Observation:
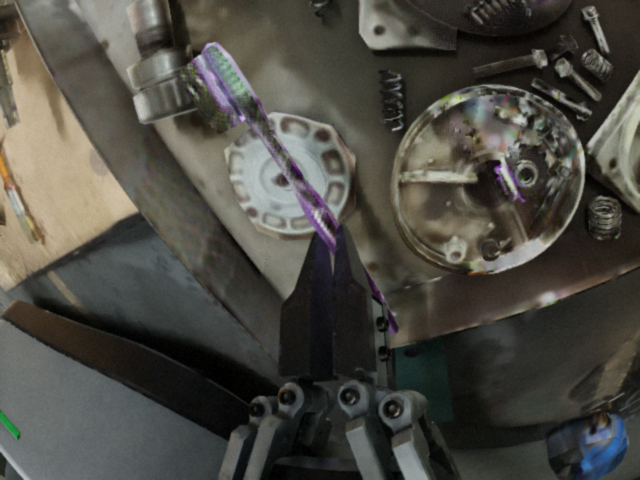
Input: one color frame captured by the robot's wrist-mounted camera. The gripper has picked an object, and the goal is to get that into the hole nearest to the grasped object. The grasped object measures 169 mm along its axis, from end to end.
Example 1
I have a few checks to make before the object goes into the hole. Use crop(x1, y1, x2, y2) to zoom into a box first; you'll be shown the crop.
crop(340, 290, 440, 390)
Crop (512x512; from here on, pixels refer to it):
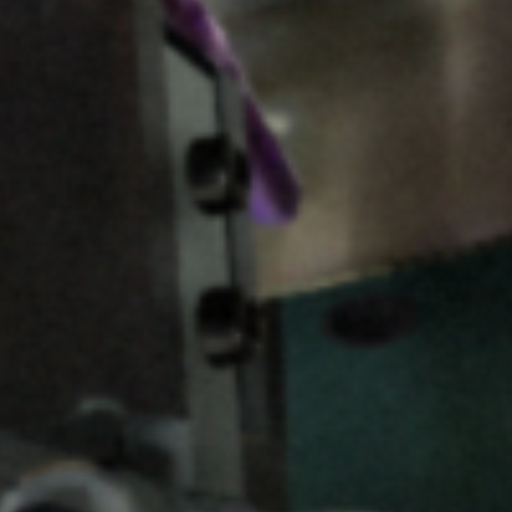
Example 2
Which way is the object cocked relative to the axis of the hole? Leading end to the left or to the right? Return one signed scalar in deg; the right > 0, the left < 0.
7
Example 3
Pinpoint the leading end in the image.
(280, 219)
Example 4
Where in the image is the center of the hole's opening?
(370, 319)
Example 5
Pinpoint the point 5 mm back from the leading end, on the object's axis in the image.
(266, 198)
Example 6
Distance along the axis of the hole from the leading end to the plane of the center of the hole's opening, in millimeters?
23.4 mm
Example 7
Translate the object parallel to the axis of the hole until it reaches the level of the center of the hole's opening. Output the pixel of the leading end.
(319, 330)
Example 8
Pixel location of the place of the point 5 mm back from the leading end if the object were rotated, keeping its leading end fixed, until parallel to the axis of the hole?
(270, 192)
